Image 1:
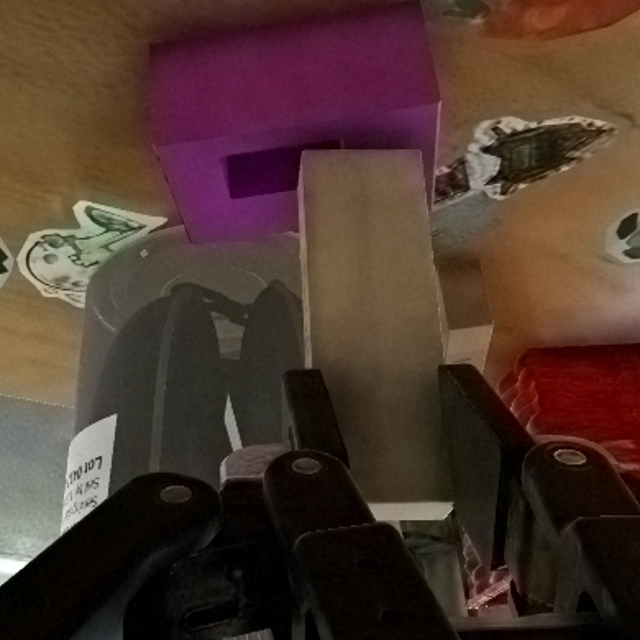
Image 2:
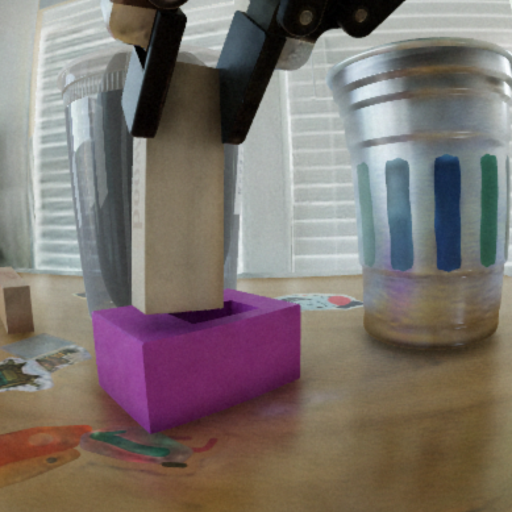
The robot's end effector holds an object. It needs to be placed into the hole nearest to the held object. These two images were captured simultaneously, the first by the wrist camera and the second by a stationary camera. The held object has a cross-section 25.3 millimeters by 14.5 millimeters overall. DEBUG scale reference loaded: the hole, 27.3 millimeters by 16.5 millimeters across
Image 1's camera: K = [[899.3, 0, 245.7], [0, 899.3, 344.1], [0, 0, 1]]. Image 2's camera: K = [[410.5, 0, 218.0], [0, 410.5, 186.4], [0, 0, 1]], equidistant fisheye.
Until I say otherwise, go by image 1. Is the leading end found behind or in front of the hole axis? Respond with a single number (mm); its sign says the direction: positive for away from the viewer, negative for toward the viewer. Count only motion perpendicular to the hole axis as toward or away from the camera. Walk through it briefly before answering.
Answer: Image 1: leading end at [357, 168], hole at [284, 170]
Image 2: leading end at [177, 307], hole at [213, 311]
Let g be the gap along the axis, d the offset away from image 1's camera, and s the offset to the right in image 1
s ≈ 16.0 mm
In image 1 it looks 1.6 mm out along the axis: 0.81 g + 0.59 d - 0.03 s = 1.6
In image 2 it looks -11.3 mm across the axis (right is positive): -0.58 d - 0.81 s = -11.3
Solving: g = 4.7 mm, d = -2.9 mm
=> -2.9
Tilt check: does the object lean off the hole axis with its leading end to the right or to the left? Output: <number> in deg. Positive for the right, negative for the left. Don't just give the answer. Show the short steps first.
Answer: Leading end at [357, 168]
50 mm back along its center line: [373, 381]
If it were straight, that would be at [390, 378]
The difference has a component of 16.3 px to the left
At about 5.19 px/mm, that's 16.3 / 5.19 = 3.1 mm
Its back end leans asin(3.1 / 50) = 4° that way, so its leading end points to the right
=> 4
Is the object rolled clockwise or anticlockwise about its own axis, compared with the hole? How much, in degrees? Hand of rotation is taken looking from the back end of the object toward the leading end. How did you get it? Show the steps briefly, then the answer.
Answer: Across its leading end, its midline runs from [299, 168] to [415, 168]
Matched to the hole, that would run from [299, 174] to [416, 162]
So it's rolled about 9° clockwise
=> 9° clockwise
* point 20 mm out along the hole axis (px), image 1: [292, 245]
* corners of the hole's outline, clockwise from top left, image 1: [218, 157], [343, 137], [346, 182], [230, 199]
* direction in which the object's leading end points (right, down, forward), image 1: [-0.01, -0.91, 0.41]
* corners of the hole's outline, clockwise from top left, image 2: [166, 313], [230, 300], [260, 308], [193, 324]
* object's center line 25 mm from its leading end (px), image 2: [177, 227]
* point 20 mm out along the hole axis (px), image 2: [211, 253]
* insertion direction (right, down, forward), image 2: [0.04, 1.00, -0.04]
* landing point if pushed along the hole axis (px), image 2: [177, 321]
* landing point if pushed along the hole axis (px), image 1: [354, 151]
